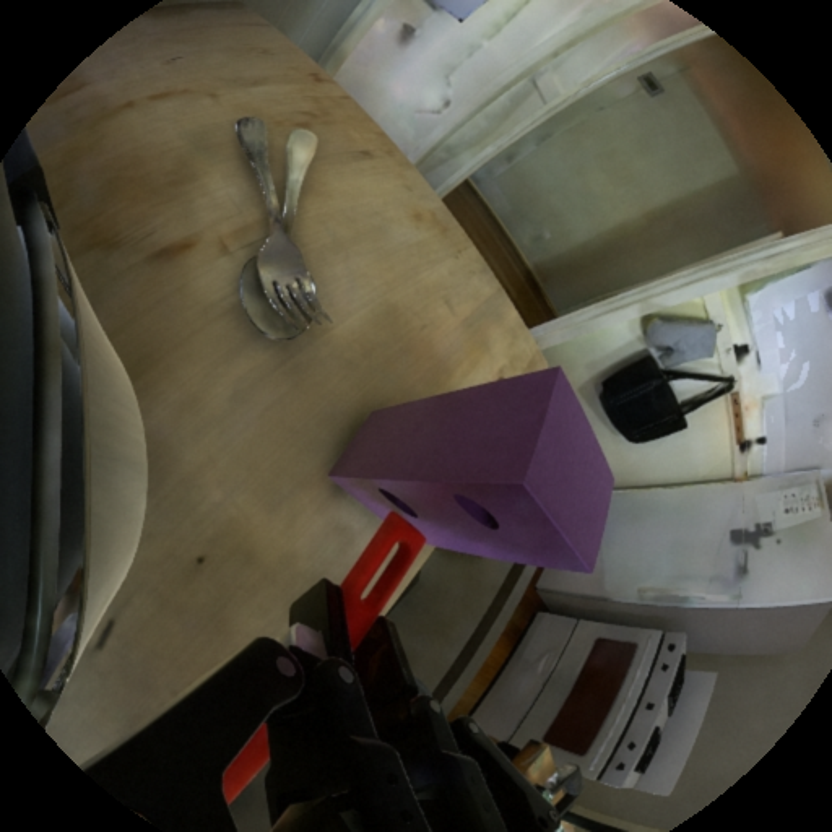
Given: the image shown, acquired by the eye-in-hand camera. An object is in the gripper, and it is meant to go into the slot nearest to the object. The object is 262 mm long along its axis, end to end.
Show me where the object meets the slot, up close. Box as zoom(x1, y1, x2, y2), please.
zoom(320, 460, 560, 700)
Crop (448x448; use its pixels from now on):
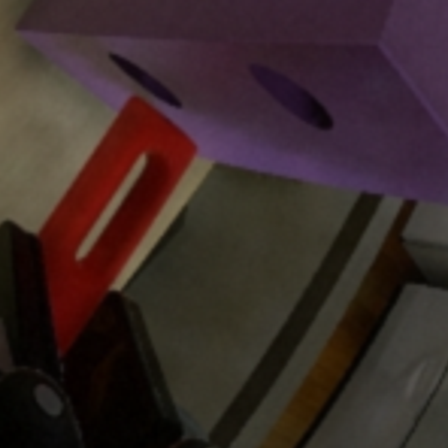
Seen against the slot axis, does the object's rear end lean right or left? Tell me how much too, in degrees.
4° left
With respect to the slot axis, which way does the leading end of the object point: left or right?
right
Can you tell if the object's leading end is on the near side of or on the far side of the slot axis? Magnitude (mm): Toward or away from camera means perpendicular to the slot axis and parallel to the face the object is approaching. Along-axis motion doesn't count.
Can't tell exactly from this view: somewhere between 9 mm to the near side and 2 mm to the far side. A closer look or another angle would help.
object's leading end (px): (170, 120)
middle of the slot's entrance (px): (147, 82)
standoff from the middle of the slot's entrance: 7 mm
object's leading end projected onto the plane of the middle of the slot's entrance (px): (184, 94)
